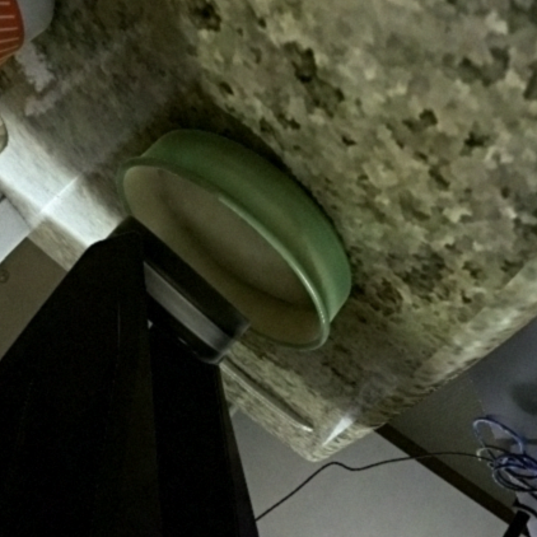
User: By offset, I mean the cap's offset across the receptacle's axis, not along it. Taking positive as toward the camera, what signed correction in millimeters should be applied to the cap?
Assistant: -13 mm
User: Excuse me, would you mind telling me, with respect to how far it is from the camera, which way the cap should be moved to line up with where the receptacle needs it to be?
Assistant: Farther from the camera
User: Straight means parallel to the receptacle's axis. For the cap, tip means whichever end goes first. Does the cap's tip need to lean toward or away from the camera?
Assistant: It needs to lean away from the camera.
